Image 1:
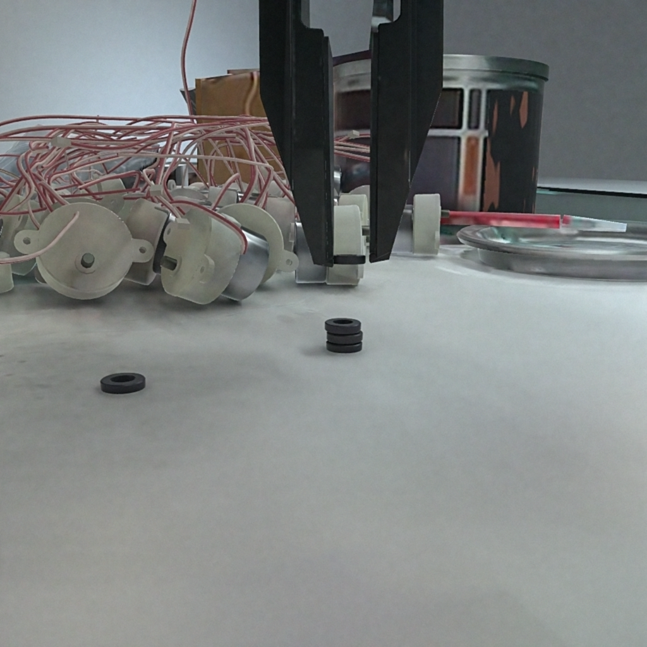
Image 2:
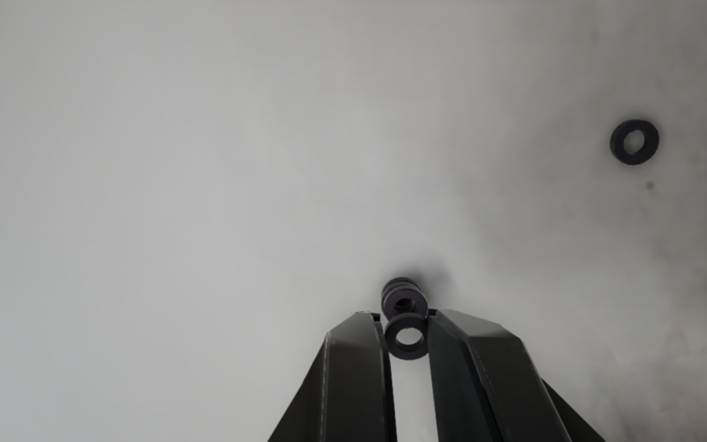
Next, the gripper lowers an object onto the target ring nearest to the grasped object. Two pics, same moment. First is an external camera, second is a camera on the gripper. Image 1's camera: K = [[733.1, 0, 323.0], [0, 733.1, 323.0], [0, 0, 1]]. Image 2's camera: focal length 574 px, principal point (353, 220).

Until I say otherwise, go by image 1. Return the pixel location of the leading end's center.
(346, 263)

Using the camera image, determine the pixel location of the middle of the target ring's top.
(342, 321)

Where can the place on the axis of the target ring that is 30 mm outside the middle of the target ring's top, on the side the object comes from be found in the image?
(344, 204)

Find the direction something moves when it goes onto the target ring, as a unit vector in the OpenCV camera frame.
[-0.01, 0.97, 0.23]

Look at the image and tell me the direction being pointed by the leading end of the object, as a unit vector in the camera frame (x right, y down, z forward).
[-0.01, 0.99, 0.13]

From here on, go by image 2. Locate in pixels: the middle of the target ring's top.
(405, 309)

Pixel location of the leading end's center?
(408, 333)

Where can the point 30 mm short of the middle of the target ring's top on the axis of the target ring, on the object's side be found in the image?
(419, 387)

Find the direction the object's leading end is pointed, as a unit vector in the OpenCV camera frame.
[0.01, -0.37, 0.93]

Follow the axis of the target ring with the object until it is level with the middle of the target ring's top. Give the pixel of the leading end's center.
(402, 299)

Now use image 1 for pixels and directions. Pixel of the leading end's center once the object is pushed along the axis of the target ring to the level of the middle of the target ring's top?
(345, 323)

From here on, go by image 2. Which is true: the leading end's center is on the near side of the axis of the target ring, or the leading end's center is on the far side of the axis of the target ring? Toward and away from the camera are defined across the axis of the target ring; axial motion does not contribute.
Near side

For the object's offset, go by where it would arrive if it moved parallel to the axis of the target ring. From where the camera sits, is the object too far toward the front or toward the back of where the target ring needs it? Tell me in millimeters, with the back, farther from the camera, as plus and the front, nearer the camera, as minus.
-2.5 mm

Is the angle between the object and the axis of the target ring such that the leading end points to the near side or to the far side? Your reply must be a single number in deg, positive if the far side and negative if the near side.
-5
